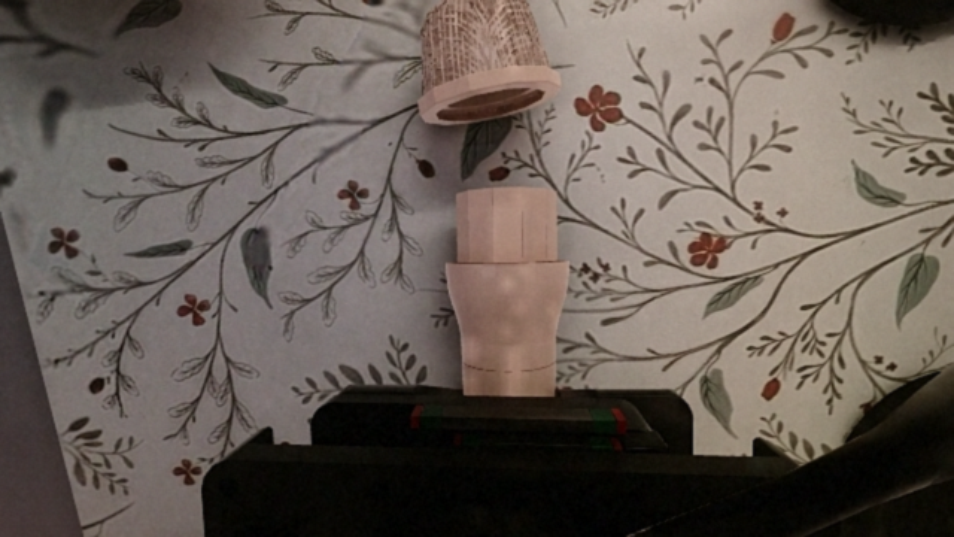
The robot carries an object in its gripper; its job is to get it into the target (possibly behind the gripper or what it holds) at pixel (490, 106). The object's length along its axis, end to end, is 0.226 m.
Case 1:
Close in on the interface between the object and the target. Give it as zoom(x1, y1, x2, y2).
zoom(180, 10, 700, 530)
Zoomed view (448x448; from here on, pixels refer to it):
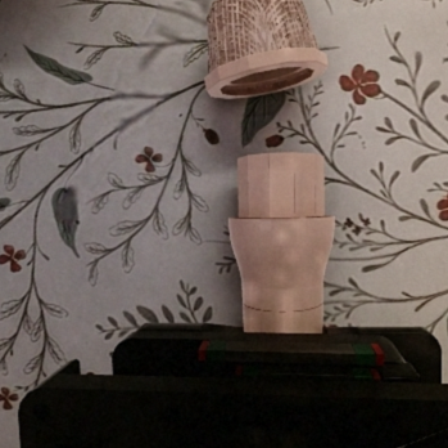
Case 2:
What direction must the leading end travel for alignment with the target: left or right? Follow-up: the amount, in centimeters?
0.01 cm left
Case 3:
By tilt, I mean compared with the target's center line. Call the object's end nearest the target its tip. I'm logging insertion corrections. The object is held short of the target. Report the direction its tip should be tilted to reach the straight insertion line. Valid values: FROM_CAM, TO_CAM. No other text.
TO_CAM
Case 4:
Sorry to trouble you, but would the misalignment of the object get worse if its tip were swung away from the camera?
Yes
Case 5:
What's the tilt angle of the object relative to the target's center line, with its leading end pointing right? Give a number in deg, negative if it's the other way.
9
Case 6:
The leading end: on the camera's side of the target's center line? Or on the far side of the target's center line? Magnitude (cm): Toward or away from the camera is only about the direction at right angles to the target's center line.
Can't tell exactly from this view: somewhere between 0.30 cm to the camera's side and 0.80 cm to the far side. A closer look or another angle would help.
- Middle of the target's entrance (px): (266, 82)
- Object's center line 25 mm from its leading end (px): (281, 217)
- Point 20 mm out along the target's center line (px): (275, 130)
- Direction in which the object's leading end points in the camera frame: [-0.02, -1.00, -0.04]
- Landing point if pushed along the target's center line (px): (266, 82)
